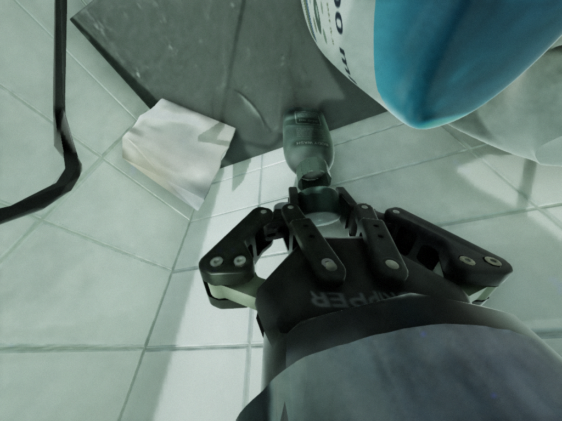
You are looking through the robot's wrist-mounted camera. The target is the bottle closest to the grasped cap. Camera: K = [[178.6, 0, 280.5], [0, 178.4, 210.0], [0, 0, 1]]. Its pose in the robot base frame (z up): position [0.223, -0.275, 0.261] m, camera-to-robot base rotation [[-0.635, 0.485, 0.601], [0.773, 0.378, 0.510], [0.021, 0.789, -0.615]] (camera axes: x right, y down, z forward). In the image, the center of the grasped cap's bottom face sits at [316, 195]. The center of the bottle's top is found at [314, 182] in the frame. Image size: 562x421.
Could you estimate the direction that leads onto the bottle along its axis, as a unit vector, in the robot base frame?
[0.00, 0.00, -1.00]
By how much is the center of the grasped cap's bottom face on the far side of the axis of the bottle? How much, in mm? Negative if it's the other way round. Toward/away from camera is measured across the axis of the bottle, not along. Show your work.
Leading end at [316, 195], bottle at [314, 182]
Gap along the axis ≈ 18.6 mm
Pushed straight on, it lands at [313, 181]
Its miss has a component of 1.3 px towards the camera
Scale that way ≈ 0.74 px/mm
Offset = 1.3 / 0.74 = 1.8 mm
Final answer: -1.8
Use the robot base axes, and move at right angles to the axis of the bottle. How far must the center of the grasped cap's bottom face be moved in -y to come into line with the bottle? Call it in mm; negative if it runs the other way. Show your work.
Move right ≈ 0.3 mm, along [-0.82, 0.57, 0.00]
Move away from the camera ≈ 1.8 mm, along [0.57, 0.82, 0.00]
y: 0.3 × 0.57 + 1.8 × 0.82 = 1.6 mm
Final answer: -1.6
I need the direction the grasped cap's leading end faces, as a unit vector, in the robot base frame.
[-0.18, -0.13, -0.98]
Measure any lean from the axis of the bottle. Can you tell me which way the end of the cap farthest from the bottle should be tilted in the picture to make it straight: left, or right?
Right
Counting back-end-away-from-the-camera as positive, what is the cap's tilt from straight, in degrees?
12 degrees
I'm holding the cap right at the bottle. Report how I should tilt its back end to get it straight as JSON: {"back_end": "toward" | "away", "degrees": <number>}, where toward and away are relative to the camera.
{"back_end": "toward", "degrees": 12}
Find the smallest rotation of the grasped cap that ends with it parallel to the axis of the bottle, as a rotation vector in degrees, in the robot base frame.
[7, -10, 0]
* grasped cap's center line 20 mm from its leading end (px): [318, 216]
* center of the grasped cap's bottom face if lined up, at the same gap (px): [316, 197]
